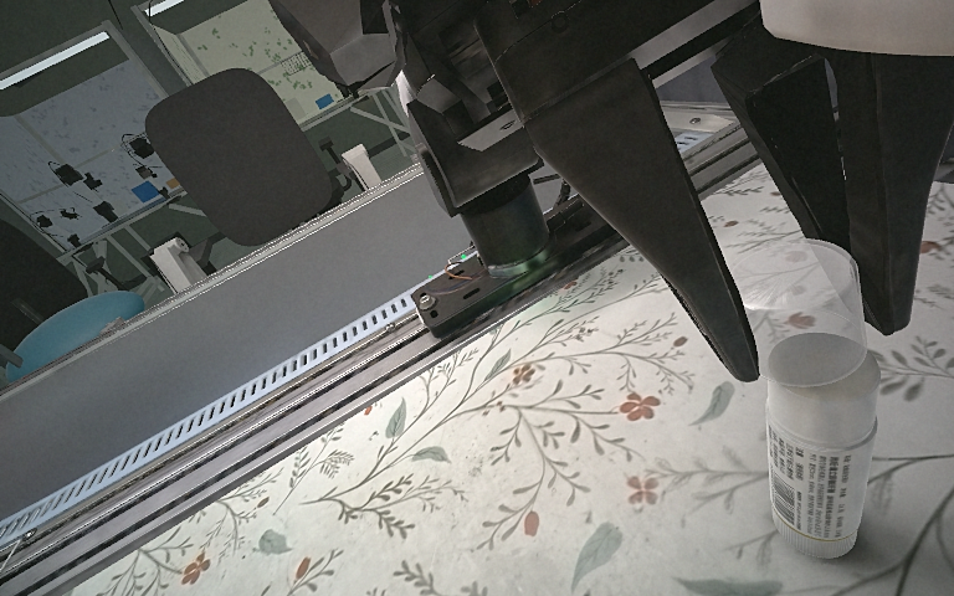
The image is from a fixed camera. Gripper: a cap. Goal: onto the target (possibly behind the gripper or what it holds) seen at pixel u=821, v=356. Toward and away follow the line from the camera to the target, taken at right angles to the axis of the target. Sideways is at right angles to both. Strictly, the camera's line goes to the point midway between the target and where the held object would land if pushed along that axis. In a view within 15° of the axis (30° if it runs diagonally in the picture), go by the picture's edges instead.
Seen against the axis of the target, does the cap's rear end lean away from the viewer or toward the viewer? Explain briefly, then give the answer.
If it were straight, the cap would be seen about 44° from end-on
It's seen about 40° from end-on
Its rear end leans 44 - 40 = 4° toward the viewer, so its lower end points away from the viewer
=> toward

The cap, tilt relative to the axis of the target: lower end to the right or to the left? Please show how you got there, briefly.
Lower end at (798, 344)
20 mm back along its center line: (786, 289)
If it were straight, that would be at (799, 284)
The difference has a component of 12.2 px to the left
At about 5.39 px/mm, that's 12.2 / 5.39 = 2.3 mm
Its rear end leans asin(2.3 / 20) = 7° that way, so its lower end points to the right
=> right

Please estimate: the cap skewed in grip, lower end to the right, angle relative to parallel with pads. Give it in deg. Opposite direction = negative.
0

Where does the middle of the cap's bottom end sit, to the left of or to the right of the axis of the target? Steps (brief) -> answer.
Lower end at (798, 344), target at (821, 356)
Gap along the axis ≈ 6.7 mm
Pushed straight on, it lands at (798, 362)
Its miss has a component of 22.6 px to the left
Scale that way ≈ 4.86 px/mm
Offset = 22.6 / 4.86 = 4.7 mm
=> left

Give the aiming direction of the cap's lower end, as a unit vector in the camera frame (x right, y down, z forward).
[0.52, 0.69, 0.50]
